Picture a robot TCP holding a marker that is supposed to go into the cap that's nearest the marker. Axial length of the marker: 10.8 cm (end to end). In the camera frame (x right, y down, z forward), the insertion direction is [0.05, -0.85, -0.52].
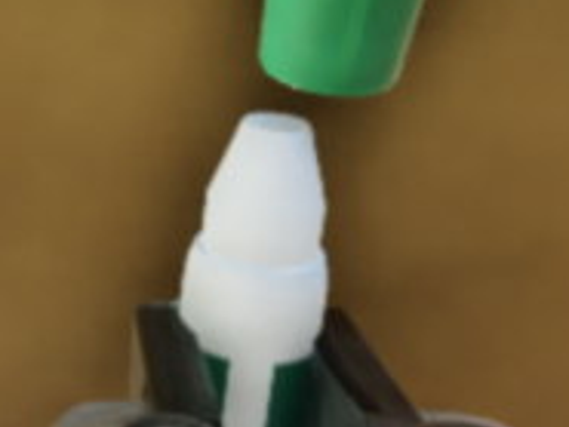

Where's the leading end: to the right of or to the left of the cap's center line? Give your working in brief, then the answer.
Leading end at (276, 122), cap at (327, 68)
Gap along the axis ≈ 6.3 mm
Pushed straight in, it lands at (285, 74)
Its miss has a component of 39.3 px left
Scale that way ≈ 8.63 px/mm
Offset = 39.3 / 8.63 = 4.6 mm
Answer: Left
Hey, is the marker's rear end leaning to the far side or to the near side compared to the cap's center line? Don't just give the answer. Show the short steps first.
Leading end at (276, 122)
30 mm back along its center line: (245, 342)
If it were straight, that would be at (237, 323)
The difference has a component of 19.1 px to the near side
At about 4.28 px/mm, that's 19.1 / 4.28 = 4.5 mm
Its rear end leans asin(4.5 / 30) = 9° that way, so its leading end points to the far side
Answer: Near side
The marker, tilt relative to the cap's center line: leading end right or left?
Left
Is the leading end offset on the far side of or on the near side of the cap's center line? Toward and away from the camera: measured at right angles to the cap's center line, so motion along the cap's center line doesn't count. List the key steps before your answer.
Leading end at (276, 122), cap at (327, 68)
Gap along the axis ≈ 6.3 mm
Pushed straight in, it lands at (285, 74)
Its miss has a component of 12.8 px to the near side
Scale that way ≈ 3.22 px/mm
Offset = 12.8 / 3.22 = 4.0 mm
Answer: Near side
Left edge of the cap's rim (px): (265, 58)
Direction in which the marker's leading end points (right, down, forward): [0.04, -0.93, -0.38]
